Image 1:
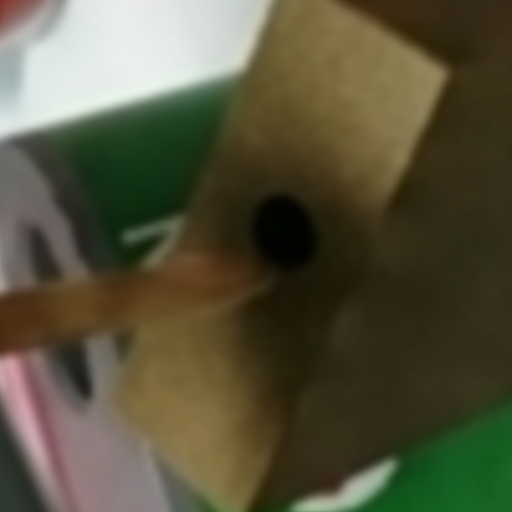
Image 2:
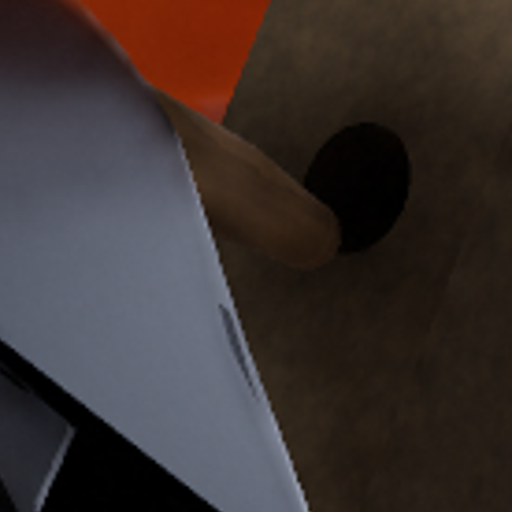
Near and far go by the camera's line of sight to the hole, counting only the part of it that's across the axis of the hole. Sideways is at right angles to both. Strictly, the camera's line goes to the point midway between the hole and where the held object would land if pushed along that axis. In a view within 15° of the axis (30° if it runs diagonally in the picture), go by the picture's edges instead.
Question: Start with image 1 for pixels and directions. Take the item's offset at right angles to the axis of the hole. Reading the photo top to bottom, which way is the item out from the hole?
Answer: Toward the bottom
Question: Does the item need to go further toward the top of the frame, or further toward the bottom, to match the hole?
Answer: Further toward the top
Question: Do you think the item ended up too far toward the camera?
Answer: No
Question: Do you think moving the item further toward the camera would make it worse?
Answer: No
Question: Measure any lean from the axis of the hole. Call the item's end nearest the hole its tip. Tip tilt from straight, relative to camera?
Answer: 3° away from the camera.
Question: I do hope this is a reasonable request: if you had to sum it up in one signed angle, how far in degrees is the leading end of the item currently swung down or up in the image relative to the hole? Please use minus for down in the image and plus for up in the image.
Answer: -3°
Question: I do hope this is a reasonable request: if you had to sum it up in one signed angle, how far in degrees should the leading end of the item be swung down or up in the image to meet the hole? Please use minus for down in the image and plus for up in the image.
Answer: +3°
